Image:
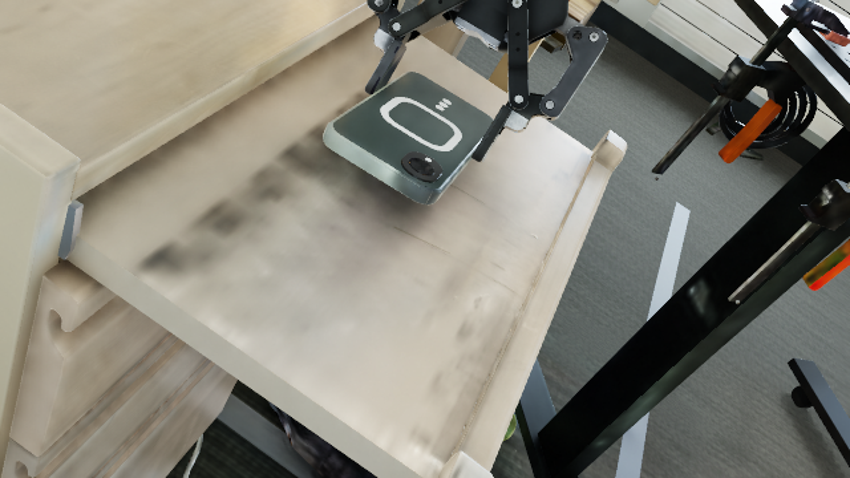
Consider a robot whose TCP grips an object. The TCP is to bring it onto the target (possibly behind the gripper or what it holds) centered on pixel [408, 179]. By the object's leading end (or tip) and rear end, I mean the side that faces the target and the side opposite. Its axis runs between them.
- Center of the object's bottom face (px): (415, 136)
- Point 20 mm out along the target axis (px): (422, 155)
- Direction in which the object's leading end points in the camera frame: [-0.42, 0.74, 0.52]
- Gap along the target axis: 15.1 mm
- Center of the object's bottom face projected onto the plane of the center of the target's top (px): (405, 154)

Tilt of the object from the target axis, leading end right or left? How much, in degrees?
Right, 3 degrees

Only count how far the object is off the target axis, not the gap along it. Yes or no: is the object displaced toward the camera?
No

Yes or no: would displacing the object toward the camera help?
Yes

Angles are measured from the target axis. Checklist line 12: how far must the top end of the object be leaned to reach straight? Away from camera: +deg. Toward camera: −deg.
-7°

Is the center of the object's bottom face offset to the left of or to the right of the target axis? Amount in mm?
Left, 9.4 mm
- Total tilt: 7 degrees
